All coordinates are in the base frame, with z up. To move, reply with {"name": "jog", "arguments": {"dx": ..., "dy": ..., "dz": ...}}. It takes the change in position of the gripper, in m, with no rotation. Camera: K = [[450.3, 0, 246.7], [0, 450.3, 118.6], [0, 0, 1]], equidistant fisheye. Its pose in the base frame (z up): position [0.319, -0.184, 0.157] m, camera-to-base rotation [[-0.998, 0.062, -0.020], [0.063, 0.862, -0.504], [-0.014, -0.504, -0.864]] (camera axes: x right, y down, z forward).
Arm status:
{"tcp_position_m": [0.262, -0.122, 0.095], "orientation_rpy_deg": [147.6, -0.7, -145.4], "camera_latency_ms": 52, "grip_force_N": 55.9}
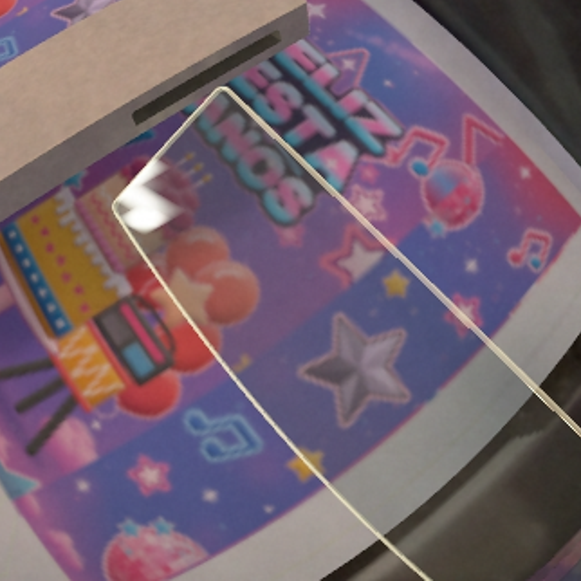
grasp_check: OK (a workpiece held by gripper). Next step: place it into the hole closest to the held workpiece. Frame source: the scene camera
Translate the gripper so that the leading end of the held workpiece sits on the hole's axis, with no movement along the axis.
{"name": "jog", "arguments": {"dx": -0.012, "dy": -0.010, "dz": 0.007}}
